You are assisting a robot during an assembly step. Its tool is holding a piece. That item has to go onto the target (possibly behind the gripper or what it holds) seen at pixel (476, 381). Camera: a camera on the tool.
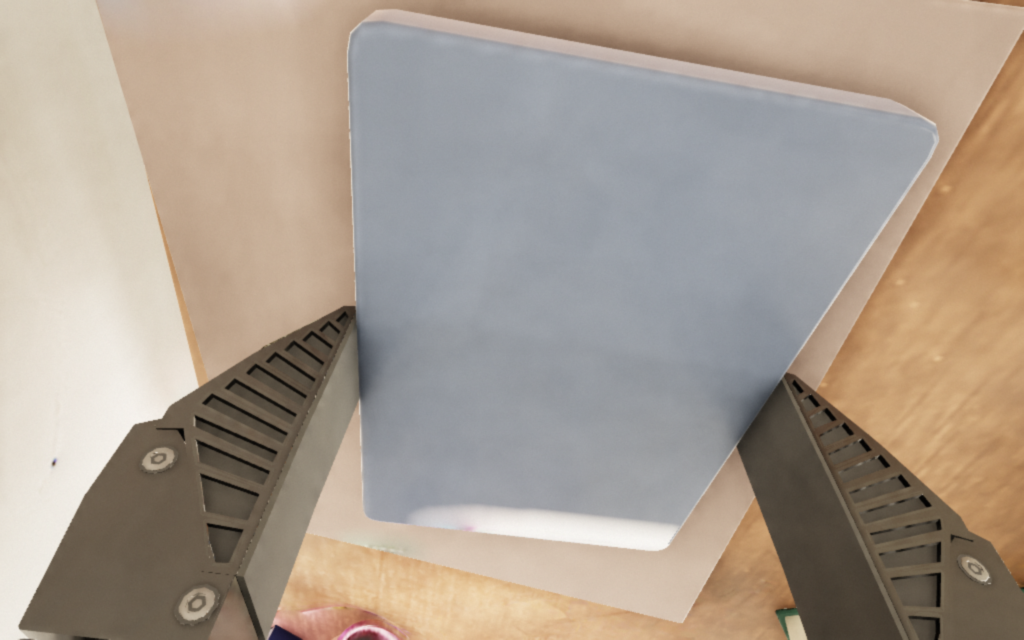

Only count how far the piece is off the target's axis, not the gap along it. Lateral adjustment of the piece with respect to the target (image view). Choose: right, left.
Left
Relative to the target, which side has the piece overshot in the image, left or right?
Right
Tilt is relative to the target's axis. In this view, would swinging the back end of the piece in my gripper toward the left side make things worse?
No
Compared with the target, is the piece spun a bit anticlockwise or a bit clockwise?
clockwise
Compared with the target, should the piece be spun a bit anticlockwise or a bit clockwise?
anticlockwise
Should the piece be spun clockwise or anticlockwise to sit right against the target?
anticlockwise
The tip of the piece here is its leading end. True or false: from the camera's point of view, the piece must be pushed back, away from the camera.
True
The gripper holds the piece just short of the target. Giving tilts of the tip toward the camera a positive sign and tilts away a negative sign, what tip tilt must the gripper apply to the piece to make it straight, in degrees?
-3°
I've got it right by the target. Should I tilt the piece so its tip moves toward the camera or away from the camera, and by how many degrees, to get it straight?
Tip away from the camera, 3°
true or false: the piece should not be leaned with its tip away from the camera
false
